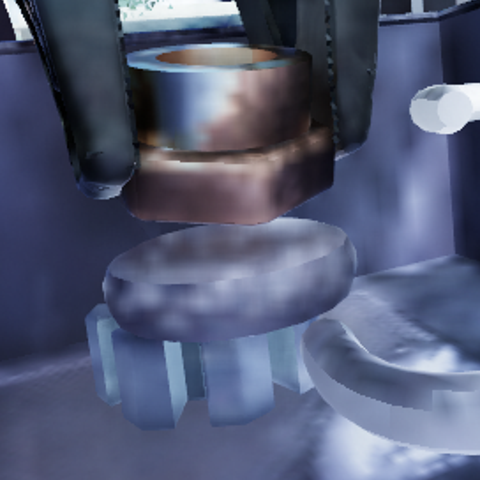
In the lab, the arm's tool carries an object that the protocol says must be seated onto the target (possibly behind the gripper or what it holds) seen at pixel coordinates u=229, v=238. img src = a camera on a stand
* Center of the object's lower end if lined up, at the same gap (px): [222, 184]
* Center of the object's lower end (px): [222, 184]
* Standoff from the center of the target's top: 7 mm
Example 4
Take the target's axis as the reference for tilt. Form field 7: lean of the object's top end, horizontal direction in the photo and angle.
Right, 4°
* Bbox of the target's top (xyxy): [110, 214, 347, 275]
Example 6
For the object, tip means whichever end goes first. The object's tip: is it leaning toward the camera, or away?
away
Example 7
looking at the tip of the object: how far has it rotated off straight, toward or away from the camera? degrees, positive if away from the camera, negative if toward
+14°
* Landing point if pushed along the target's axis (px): [228, 239]
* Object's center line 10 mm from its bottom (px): [219, 106]
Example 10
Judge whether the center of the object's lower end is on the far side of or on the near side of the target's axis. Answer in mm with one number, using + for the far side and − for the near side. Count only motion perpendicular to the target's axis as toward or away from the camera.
0
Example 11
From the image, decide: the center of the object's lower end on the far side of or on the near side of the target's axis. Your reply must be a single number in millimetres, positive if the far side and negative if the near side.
0
